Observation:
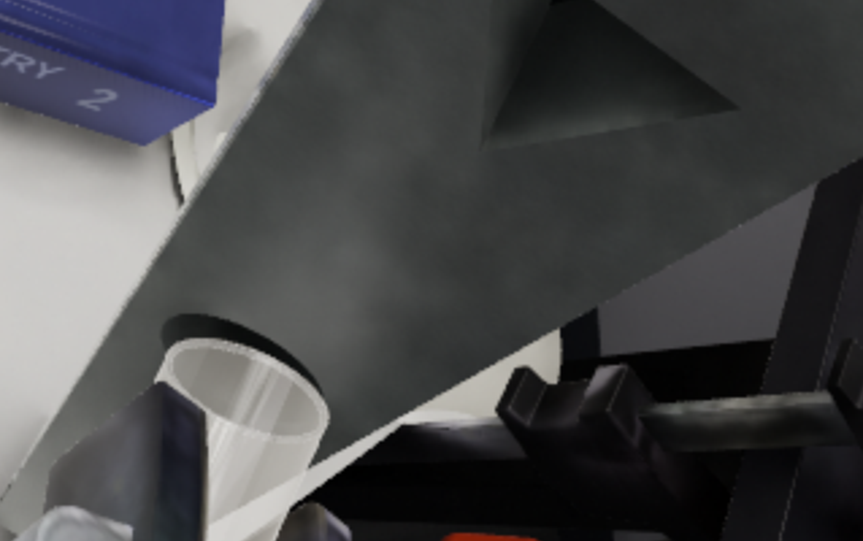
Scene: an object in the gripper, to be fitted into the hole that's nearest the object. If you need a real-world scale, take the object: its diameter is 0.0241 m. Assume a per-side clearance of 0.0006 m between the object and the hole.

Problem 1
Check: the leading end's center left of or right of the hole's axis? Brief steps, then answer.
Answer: Leading end at (246,390), hole at (241,371)
Gap along the axis ≈ 2.9 mm
Pushed straight in, it lands at (255,373)
Its miss has a component of 13.7 px right
Scale that way ≈ 7.17 px/mm
Offset = 13.7 / 7.17 = 1.9 mm
Final answer: right
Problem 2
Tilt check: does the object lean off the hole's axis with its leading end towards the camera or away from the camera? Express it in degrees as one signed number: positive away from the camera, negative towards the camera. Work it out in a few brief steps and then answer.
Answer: If it were straight, the object would be seen about 66° from end-on
It's seen about 64° from end-on
Its tail end leans 66 - 64 = 2° towards the camera, so its leading end points away from the camera
Final answer: 2
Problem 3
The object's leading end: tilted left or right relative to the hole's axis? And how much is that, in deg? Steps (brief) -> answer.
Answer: Leading end at (246,390)
10 mm back along its center line: (219,451)
If it were straight, that would be at (214,450)
The difference has a component of 4.3 px right
At about 7.45 px/mm, that's 4.3 / 7.45 = 0.6 mm
Its tail end leans asin(0.6 / 10) = 3° that way, so its leading end points left
Final answer: 3 degrees left
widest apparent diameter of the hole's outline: 181 px
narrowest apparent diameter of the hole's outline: 77 px
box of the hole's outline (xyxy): [160, 313, 324, 423]
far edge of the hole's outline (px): (225,402)
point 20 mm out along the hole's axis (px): (177,491)
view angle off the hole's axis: 65 degrees
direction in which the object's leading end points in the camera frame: [0.37, -0.84, 0.40]
